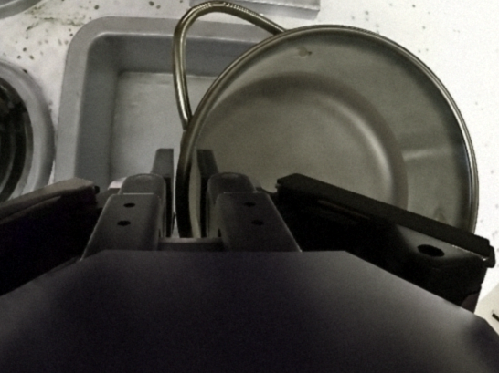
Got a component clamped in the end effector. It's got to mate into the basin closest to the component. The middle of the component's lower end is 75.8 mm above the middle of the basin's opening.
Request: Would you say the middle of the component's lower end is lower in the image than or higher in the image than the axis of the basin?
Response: lower
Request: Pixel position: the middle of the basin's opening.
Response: (241, 154)
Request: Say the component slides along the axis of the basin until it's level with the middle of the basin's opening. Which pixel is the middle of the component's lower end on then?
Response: (270, 193)
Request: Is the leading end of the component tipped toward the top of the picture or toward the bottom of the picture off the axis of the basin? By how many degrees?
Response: 1 degree down
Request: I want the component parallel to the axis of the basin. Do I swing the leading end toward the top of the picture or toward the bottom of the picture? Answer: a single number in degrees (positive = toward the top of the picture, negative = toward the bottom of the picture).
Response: +1
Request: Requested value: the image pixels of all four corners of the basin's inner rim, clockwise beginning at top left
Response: (89, 32), (399, 61), (390, 275), (70, 263)
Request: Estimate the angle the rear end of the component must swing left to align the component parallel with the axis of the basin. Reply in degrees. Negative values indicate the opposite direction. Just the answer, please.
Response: +10
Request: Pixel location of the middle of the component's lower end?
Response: (294, 194)
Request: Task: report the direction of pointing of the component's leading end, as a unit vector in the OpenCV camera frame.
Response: [-0.32, 0.01, 0.95]
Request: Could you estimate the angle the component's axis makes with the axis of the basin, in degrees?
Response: 10
